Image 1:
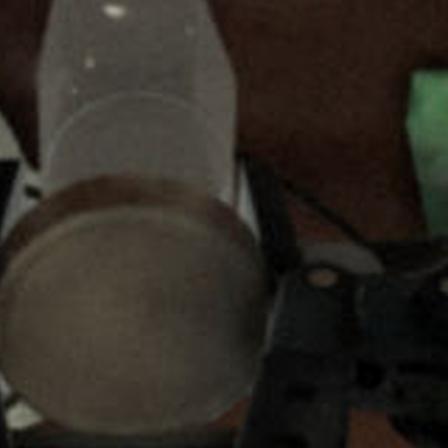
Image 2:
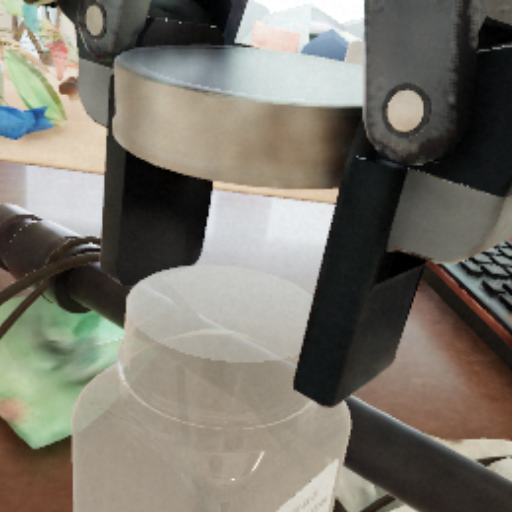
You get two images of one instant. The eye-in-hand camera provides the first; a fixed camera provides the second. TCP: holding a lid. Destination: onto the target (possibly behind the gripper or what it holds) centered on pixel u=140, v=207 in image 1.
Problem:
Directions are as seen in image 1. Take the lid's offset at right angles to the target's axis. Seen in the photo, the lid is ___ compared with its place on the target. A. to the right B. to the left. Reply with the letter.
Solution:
B

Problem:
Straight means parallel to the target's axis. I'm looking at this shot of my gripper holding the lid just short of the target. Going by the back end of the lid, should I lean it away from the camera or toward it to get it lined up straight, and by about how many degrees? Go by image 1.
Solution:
Away from the camera, 4°

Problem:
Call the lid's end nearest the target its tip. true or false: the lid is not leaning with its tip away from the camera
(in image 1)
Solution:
false

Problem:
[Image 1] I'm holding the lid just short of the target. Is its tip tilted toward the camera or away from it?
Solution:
Away from the camera.
